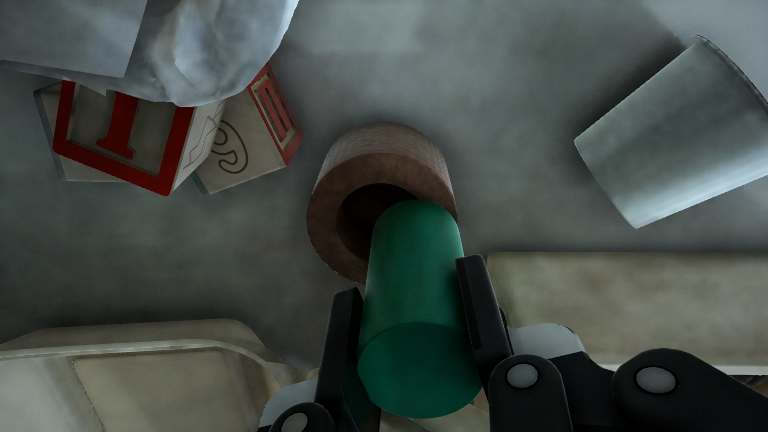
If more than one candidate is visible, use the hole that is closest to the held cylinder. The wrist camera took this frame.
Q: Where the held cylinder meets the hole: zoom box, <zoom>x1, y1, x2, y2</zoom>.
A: <zoom>300, 140, 580, 420</zoom>
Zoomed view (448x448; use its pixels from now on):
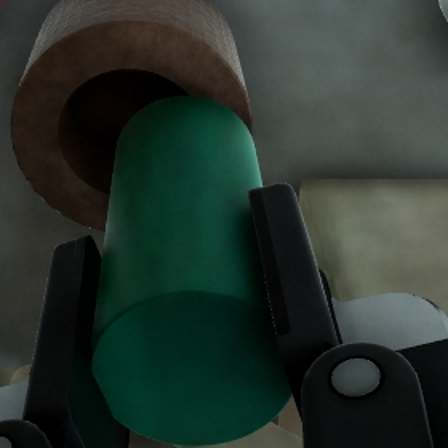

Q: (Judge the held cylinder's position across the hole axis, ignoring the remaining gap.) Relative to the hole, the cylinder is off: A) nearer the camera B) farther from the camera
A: B

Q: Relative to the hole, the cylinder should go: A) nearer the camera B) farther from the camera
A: A

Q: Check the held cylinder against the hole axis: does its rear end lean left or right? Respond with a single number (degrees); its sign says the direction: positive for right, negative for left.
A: 0

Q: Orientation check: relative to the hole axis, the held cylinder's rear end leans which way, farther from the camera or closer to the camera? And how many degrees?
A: 0 degrees

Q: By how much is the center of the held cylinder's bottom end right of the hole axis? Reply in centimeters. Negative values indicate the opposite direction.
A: 1.09

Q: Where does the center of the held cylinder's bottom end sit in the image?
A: [185, 157]

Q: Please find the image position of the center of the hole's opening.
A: [131, 136]

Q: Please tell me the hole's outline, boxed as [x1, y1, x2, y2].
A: [57, 69, 205, 198]

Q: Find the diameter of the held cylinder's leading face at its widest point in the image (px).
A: 140 px

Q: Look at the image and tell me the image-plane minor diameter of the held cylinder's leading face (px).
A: 120 px

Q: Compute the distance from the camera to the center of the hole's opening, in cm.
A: 15.8 cm

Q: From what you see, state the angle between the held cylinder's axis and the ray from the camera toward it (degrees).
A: 30 degrees

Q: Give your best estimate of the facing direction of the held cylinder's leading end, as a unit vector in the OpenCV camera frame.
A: [0.03, -0.46, 0.89]

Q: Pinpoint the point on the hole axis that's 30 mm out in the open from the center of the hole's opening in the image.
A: [126, 221]

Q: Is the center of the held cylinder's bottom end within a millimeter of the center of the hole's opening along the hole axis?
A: Yes

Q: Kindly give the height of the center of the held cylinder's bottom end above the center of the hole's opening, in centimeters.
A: 0.04 cm

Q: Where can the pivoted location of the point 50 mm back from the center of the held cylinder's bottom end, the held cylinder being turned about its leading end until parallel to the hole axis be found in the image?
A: [196, 326]

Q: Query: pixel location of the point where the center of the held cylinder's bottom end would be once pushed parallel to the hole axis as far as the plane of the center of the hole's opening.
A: [185, 156]
